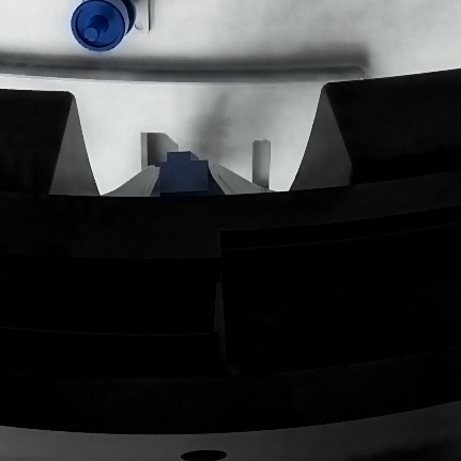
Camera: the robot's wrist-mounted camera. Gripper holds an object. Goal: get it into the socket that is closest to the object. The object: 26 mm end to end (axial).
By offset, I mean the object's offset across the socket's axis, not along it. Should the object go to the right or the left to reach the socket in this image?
The left

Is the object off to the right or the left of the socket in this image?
The right

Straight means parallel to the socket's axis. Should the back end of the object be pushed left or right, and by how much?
Left, 6°
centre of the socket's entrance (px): (160, 163)
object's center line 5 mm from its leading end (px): (184, 187)
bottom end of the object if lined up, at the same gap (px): (156, 176)
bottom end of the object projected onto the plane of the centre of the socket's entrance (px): (186, 165)
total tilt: 6°
